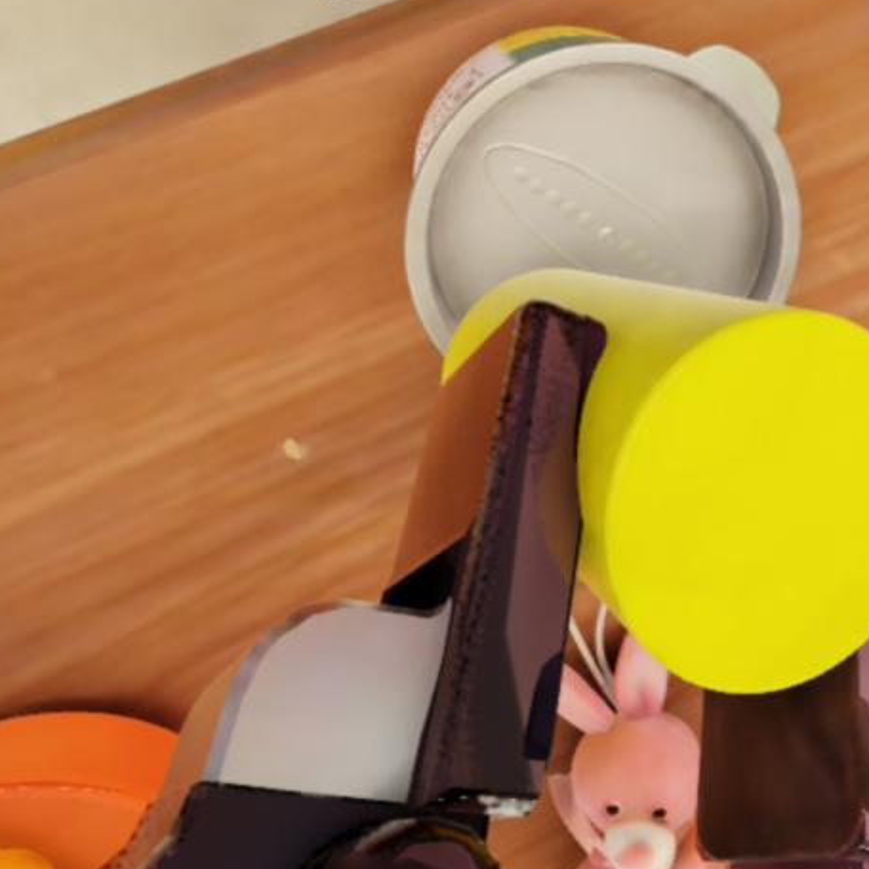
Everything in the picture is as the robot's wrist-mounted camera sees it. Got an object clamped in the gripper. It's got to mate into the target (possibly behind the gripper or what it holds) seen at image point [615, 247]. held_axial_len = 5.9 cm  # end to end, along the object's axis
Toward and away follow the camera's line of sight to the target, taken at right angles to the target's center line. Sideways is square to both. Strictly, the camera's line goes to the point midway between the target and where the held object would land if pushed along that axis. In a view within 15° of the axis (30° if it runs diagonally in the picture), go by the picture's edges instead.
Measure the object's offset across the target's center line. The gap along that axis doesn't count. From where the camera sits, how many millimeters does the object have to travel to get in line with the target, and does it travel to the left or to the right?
16.5 mm, to the right

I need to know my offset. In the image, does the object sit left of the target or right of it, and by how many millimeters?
Left of it, 16.5 mm

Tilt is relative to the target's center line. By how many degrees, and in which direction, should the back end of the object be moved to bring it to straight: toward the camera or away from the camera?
8°, away from the camera

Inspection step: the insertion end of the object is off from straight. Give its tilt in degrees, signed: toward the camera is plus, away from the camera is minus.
-8°

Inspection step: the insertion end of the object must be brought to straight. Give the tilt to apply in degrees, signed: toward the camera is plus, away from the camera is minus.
8°

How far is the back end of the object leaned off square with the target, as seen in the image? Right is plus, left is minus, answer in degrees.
15°

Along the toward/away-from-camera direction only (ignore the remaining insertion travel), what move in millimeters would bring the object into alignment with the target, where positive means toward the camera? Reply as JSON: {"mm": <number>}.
{"mm": 3.1}

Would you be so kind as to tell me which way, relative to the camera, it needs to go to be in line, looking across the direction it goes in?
Toward the camera

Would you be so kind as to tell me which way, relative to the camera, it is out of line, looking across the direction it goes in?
Away from the camera
